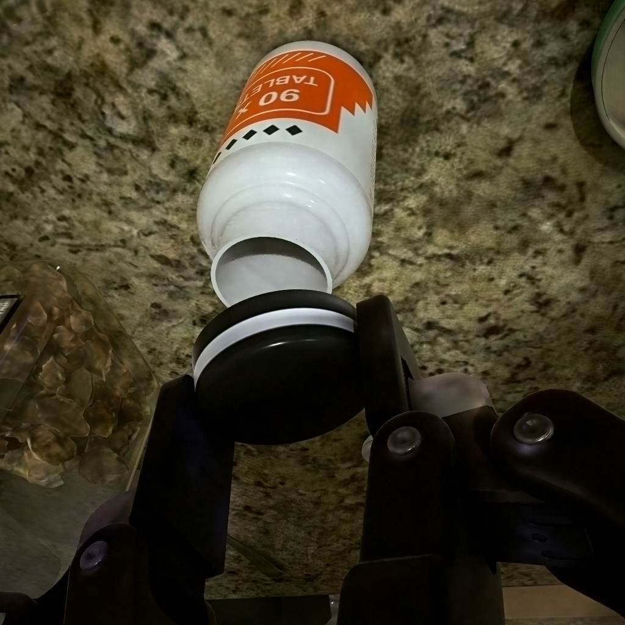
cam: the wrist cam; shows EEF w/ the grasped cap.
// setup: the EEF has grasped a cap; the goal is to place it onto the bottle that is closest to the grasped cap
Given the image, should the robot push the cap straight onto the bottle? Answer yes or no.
No. Swing the cap's rear end 18° to the left and 3° nearer to the camera, pivoting on its leading end. Move the cap 5 mm to the left and 2 mm further from the camera. Then slide it straight on.
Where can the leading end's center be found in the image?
(280, 348)
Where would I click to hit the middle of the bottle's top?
(271, 282)
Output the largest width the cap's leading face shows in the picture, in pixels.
177
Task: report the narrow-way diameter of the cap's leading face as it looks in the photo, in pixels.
106
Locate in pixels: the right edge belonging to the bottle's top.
(331, 295)
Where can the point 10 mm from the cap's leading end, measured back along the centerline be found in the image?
(288, 384)
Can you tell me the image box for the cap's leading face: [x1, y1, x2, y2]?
[192, 287, 365, 398]
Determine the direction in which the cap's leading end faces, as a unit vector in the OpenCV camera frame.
[-0.20, -0.75, 0.64]
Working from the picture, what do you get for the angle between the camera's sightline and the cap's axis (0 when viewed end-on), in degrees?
53
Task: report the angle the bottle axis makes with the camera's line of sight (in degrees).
41
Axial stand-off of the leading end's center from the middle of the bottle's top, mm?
24 mm
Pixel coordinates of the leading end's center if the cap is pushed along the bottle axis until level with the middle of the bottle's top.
(293, 281)
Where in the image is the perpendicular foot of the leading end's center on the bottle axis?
(256, 349)
